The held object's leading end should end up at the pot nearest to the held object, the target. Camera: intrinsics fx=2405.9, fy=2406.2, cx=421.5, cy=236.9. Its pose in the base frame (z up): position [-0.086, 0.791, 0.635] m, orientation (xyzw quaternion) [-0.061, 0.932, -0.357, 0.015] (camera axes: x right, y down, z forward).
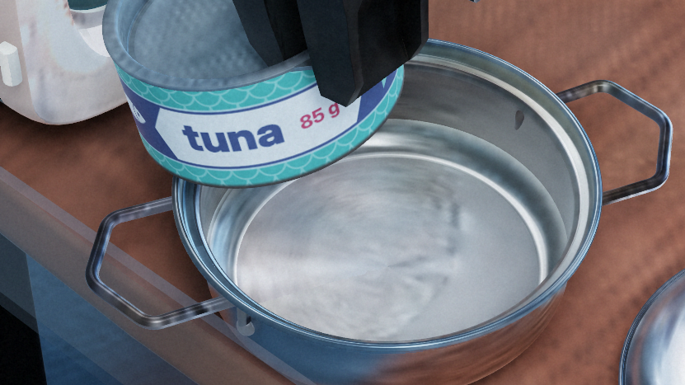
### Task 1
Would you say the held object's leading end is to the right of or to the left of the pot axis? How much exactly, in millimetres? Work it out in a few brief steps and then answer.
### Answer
Leading end at x=272, y=99, pot at x=387, y=181
Gap along the axis ≈ 7.8 mm
Pushed straight in, it lands at x=273, y=122
Its miss has a component of 112.4 px to the left
Scale that way ≈ 4.2 px/mm
Offset = 112.4 / 4.2 = 26.8 mm
Final answer: 26.8 mm left

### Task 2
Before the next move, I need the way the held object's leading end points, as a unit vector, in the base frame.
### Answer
[-0.23, 0.06, -0.97]

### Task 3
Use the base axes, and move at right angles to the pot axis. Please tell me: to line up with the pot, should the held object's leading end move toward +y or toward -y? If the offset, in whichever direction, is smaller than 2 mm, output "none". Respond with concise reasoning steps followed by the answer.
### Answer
Move to the right ≈ 26.8 mm, along [-0.99, -0.16, 0.00]
Move further from the camera ≈ -20.4 mm, along [0.16, -0.99, 0.00]
y: 26.8 × -0.16 + -20.4 × -0.99 = 15.9 mm
Final answer: +y

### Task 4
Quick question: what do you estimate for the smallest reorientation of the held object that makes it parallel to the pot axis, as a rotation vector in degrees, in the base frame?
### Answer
[-3, -13, 0]

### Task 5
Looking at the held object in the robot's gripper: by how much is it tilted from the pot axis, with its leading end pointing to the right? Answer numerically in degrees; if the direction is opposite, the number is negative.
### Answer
13

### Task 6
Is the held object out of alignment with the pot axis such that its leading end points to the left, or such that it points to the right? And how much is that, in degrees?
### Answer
13° right

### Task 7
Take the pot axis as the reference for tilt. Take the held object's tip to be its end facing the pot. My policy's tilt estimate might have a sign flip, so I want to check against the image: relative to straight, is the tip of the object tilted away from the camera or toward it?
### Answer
The tip is tilted toward the camera.

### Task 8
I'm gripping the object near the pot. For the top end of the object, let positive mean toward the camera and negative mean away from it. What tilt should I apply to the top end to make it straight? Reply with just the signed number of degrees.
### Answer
6

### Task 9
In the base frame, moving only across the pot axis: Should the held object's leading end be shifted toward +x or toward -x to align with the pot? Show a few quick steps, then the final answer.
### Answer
Move to the right ≈ 26.8 mm, along [-0.99, -0.16, 0.00]
Move further from the camera ≈ -20.4 mm, along [0.16, -0.99, 0.00]
x: 26.8 × -0.99 + -20.4 × 0.16 = -29.8 mm
Final answer: -x

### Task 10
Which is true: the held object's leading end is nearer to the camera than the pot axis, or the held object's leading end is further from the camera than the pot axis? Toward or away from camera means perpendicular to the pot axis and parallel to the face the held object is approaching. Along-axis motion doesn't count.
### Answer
Further

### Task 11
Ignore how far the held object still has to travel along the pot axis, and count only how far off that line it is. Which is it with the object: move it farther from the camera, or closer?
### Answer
Move it closer to the camera, 20.4 mm.

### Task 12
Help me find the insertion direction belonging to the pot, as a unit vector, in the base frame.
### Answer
[0.00, 0.00, -1.00]

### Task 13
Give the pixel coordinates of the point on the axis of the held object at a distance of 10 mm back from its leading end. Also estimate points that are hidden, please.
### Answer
x=262, y=67

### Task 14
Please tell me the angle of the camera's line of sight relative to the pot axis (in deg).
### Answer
43

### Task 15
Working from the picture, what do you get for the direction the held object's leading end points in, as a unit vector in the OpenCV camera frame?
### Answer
[0.21, 0.72, 0.67]

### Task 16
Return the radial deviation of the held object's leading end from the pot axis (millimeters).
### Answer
33.7

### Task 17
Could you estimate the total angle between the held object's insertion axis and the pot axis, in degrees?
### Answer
14
